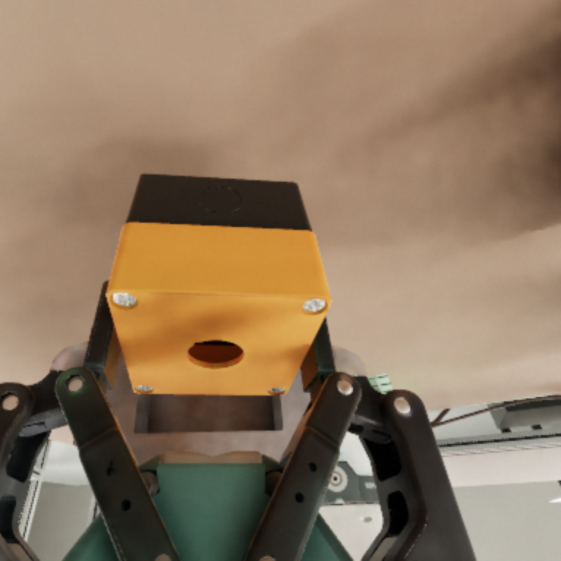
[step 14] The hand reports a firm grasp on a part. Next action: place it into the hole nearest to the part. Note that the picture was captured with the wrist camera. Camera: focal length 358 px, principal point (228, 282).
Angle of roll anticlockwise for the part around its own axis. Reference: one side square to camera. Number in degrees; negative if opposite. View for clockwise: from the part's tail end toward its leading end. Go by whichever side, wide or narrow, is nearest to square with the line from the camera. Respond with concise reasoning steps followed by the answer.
Across its leading end, its midline runs from (144, 335) to (277, 338)
Square to the camera, that would run from (145, 331) to (277, 342)
So it's rolled about 4° anticlockwise
Final answer: 4

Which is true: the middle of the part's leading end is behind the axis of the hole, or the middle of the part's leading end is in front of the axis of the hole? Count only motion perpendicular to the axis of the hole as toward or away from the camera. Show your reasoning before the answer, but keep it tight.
Leading end at (211, 336), hole at (209, 366)
Gap along the axis ≈ 23.7 mm
Pushed straight in, it lands at (213, 355)
Its miss has a component of 10.6 px away from the viewer
Scale that way ≈ 1.64 px/mm
Offset = 10.6 / 1.64 = 6.5 mm
Final answer: Behind

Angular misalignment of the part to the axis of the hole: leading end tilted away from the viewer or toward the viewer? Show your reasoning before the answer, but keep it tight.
Leading end at (211, 336)
50 mm back along its center line: (217, 273)
If it were straight, that would be at (208, 281)
The difference has a component of 7.7 px away from the viewer
At about 1.94 px/mm, that's 7.7 / 1.94 = 4.0 mm
Its tail end leans asin(4.0 / 50) = 5° that way, so its leading end points toward the viewer
Final answer: Toward

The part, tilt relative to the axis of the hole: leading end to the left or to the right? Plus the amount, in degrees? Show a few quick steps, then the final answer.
Leading end at (211, 336)
50 mm back along its center line: (217, 273)
If it were straight, that would be at (208, 281)
The difference has a component of 9.9 px to the right
At about 2.42 px/mm, that's 9.9 / 2.42 = 4.1 mm
Its tail end leans asin(4.1 / 50) = 5° that way, so its leading end points to the left
Final answer: Left, 5 deg

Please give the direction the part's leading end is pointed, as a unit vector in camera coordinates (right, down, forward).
[-0.08, 0.65, 0.76]

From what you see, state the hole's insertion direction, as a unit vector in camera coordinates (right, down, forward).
[-0.01, 0.58, 0.81]

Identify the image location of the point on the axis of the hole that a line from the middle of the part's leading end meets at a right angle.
(207, 348)
